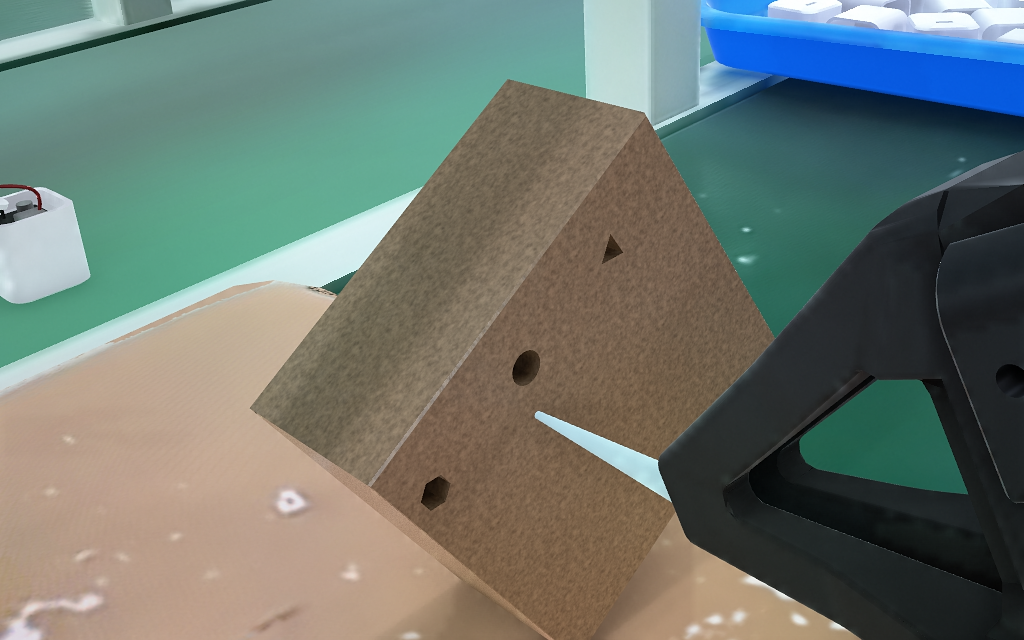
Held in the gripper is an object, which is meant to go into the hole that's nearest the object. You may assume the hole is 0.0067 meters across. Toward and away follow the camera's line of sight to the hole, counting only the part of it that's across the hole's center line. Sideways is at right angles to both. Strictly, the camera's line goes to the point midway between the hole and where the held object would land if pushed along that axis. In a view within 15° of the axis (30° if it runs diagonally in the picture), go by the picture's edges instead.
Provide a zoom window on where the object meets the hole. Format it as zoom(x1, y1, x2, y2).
zoom(450, 310, 670, 530)
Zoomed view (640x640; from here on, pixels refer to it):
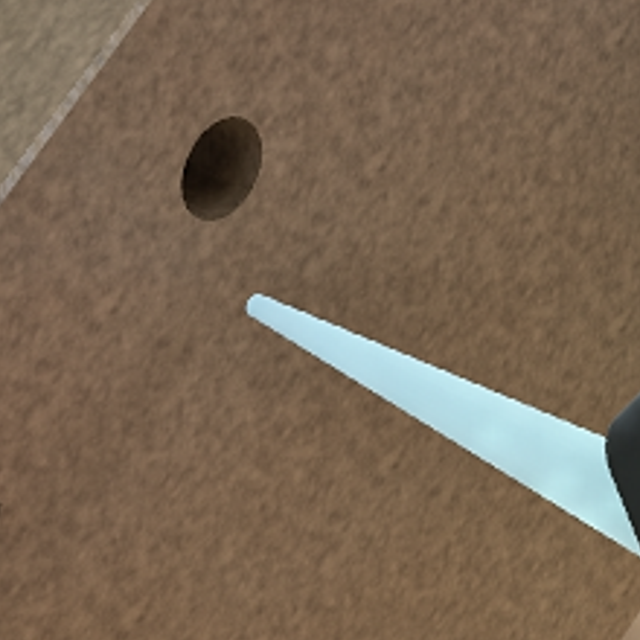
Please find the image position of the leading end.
(254, 304)
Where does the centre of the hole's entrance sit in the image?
(222, 169)
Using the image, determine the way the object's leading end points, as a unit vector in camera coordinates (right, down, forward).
[-0.67, -0.30, 0.68]
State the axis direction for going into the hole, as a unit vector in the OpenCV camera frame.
[-0.67, -0.30, 0.68]
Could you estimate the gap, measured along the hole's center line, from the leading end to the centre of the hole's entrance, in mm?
3.0 mm
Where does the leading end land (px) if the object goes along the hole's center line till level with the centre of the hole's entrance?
(221, 287)
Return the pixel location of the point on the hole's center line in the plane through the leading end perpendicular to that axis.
(256, 185)
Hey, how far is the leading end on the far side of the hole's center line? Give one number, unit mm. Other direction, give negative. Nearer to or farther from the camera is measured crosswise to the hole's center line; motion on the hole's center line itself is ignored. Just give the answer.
+4.8
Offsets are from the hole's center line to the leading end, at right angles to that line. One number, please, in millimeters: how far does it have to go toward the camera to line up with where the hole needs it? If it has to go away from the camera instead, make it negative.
+4.8 mm
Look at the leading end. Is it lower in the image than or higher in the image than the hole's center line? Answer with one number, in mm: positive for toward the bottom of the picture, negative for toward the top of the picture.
+6.5
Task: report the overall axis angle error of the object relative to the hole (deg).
0°
